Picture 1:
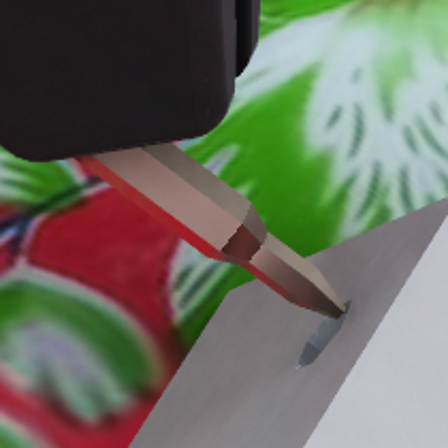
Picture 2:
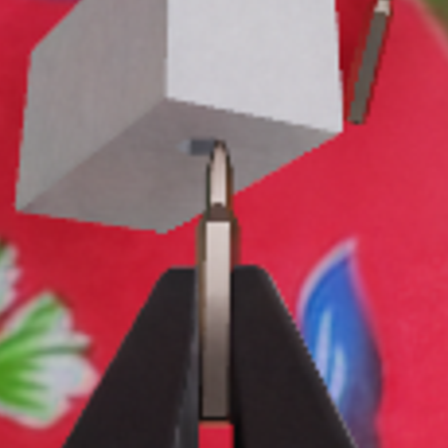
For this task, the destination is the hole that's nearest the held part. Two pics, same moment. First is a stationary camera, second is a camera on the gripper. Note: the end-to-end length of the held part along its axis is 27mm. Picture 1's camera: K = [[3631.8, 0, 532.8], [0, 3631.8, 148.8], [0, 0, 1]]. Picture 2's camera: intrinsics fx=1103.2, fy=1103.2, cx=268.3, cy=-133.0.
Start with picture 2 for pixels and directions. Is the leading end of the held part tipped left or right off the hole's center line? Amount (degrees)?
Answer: 1° right
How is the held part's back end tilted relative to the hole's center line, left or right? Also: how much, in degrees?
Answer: 1° left
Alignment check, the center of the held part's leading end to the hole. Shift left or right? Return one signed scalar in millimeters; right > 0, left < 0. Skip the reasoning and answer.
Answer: -2.0
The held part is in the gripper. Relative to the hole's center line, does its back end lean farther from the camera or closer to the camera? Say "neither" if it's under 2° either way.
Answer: neither
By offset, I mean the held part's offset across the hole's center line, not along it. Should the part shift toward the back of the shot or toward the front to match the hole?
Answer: Toward the back
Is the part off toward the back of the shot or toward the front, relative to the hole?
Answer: Toward the front
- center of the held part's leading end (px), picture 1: (340,313)
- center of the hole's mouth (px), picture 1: (324,334)
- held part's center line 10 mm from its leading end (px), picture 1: (217,221)
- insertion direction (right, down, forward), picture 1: [0.76, 0.60, 0.25]
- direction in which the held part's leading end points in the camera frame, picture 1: [0.77, 0.60, 0.23]
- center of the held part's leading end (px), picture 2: (219,141)
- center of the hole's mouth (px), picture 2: (201,146)
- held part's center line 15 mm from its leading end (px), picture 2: (217,289)
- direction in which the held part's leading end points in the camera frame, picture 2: [-0.01, -0.84, 0.55]
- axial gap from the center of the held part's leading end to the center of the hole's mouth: 0.9 mm
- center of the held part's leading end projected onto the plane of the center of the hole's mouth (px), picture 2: (219,133)
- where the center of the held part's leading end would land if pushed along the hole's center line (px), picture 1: (352,322)
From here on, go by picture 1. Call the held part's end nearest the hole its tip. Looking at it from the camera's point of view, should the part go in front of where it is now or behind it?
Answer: behind
